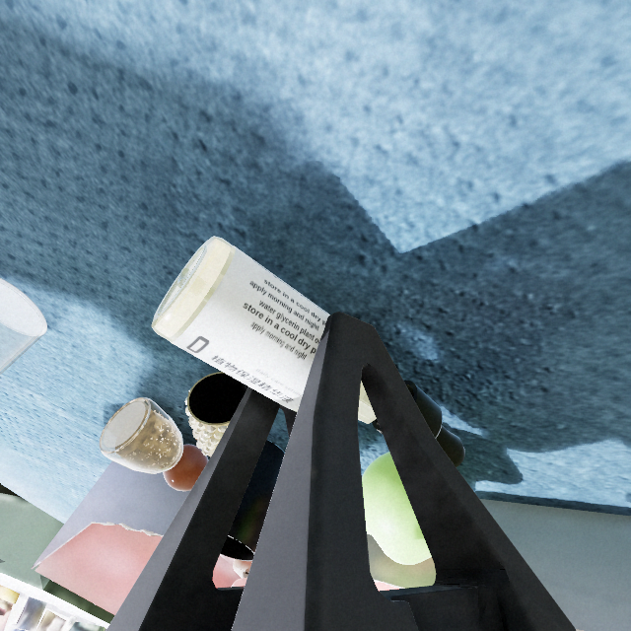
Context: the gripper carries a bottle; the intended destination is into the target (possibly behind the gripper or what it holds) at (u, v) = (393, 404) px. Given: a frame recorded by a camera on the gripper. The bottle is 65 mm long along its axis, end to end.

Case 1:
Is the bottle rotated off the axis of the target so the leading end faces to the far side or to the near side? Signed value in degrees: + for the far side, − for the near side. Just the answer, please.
6

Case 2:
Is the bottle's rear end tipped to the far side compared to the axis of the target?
no
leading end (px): [372, 401]
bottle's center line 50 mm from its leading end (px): [233, 312]
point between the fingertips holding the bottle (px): [316, 340]
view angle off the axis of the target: 57°
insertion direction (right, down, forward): [0.72, 0.63, 0.29]
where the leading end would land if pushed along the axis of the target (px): [386, 413]
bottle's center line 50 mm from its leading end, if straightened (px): [244, 293]
